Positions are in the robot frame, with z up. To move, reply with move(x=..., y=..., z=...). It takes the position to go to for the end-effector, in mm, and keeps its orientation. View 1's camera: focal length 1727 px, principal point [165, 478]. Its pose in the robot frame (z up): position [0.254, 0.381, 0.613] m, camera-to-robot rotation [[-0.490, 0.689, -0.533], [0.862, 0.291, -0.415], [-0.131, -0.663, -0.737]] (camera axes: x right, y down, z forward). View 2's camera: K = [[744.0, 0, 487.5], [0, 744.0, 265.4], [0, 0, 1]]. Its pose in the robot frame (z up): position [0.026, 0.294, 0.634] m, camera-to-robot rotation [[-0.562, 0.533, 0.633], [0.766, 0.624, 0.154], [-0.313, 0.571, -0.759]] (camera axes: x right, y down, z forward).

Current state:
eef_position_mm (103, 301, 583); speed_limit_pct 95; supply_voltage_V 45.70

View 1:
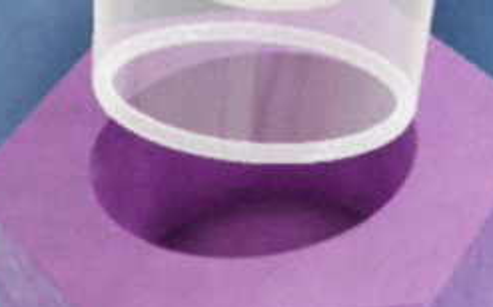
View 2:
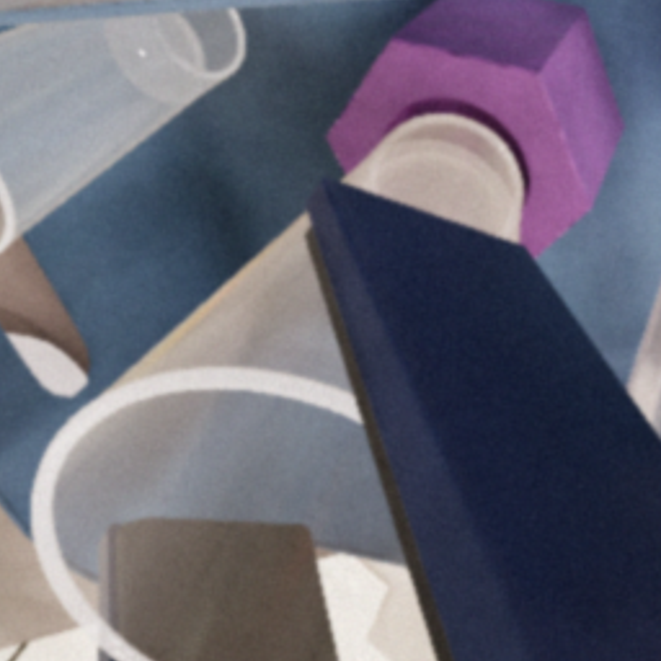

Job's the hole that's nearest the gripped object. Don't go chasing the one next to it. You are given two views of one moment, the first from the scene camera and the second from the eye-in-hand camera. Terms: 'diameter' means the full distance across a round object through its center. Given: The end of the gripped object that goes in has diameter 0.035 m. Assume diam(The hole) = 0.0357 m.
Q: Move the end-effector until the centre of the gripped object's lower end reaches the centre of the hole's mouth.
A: move(x=103, y=300, z=576)

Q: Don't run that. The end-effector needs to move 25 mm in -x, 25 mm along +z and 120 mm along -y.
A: move(x=78, y=181, z=608)
